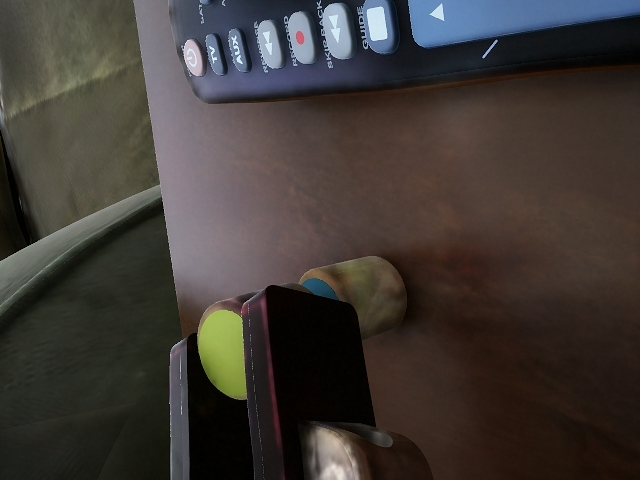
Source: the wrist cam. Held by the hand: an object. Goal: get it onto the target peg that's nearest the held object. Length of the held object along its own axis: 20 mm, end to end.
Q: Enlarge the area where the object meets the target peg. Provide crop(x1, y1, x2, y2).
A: crop(170, 200, 400, 430)
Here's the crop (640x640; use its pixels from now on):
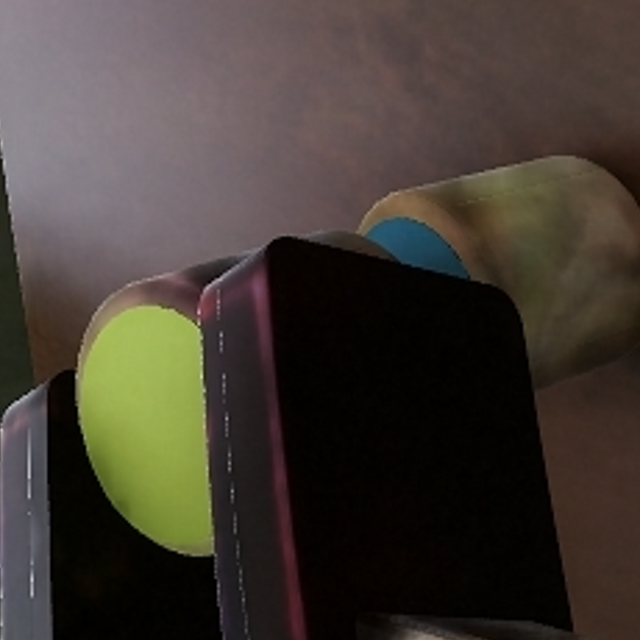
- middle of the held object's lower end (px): (354, 349)
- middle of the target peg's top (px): (415, 307)
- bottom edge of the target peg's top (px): (449, 423)
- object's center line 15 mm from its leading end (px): (209, 404)
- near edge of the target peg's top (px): (491, 284)
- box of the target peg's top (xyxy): [340, 192, 498, 423]
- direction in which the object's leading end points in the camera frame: [0.62, -0.13, 0.77]
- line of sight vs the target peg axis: 51°
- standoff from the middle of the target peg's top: 6.6 mm
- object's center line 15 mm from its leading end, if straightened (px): (185, 401)
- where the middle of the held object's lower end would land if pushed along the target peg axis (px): (419, 329)
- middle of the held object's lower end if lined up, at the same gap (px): (349, 327)
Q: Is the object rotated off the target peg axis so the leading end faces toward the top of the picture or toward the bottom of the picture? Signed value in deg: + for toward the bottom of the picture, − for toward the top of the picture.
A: -2
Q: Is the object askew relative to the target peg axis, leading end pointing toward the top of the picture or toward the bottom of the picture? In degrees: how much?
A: up, 2°
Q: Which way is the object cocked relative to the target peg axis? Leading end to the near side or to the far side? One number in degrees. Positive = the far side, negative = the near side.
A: 10
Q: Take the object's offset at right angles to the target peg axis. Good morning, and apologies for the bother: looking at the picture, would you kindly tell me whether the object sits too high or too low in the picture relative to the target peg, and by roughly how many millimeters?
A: Too low, by 1.7 mm
